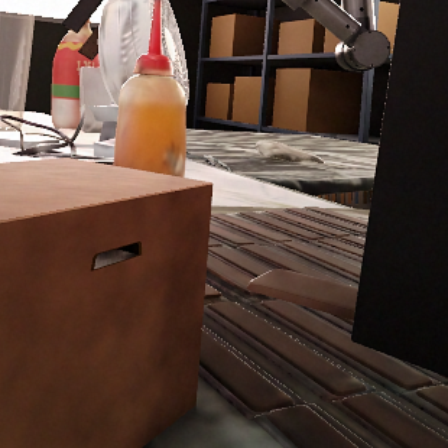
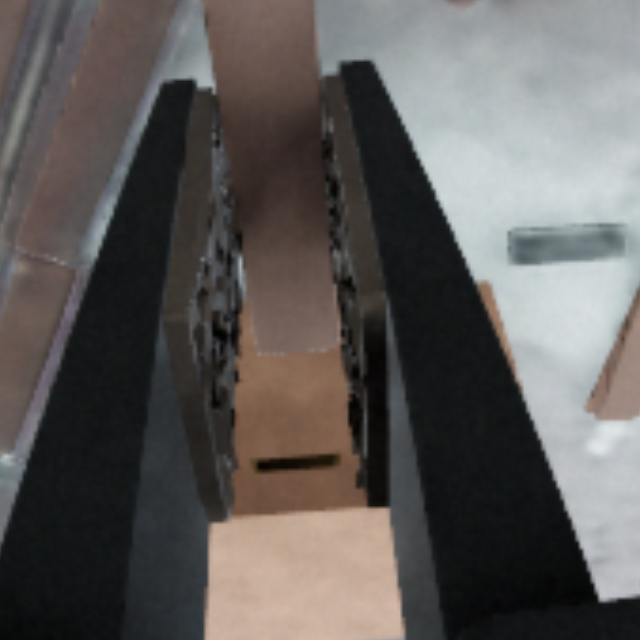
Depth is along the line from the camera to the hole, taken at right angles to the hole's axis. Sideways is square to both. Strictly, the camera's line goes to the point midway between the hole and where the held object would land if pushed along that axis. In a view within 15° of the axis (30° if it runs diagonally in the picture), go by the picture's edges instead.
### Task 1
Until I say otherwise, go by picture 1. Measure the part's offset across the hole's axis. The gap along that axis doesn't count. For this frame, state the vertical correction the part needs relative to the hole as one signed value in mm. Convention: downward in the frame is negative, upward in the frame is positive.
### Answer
-3 mm

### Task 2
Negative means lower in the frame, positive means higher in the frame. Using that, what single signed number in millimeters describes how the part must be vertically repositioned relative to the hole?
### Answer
-3 mm

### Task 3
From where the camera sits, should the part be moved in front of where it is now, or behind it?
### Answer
behind
